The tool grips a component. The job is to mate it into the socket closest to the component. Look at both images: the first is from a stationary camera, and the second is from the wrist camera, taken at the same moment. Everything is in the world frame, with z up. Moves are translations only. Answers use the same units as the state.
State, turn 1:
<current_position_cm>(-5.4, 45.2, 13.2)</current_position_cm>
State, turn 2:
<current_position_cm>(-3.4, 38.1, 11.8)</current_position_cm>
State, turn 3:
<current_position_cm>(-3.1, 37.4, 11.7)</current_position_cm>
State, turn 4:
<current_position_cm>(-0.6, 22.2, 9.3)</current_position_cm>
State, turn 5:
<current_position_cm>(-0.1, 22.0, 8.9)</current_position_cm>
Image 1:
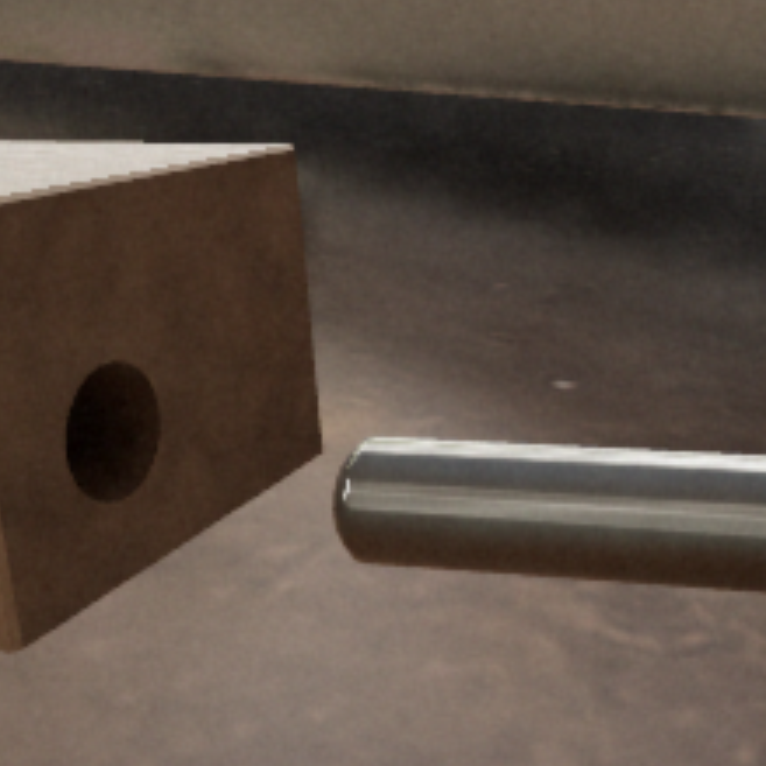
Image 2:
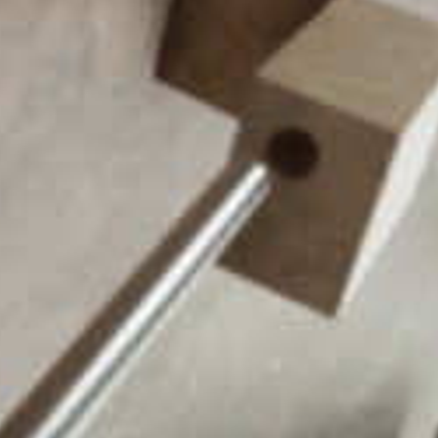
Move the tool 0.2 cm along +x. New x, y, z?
(0.1, 22.0, 8.9)
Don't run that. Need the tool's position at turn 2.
(-3.4, 38.1, 11.8)
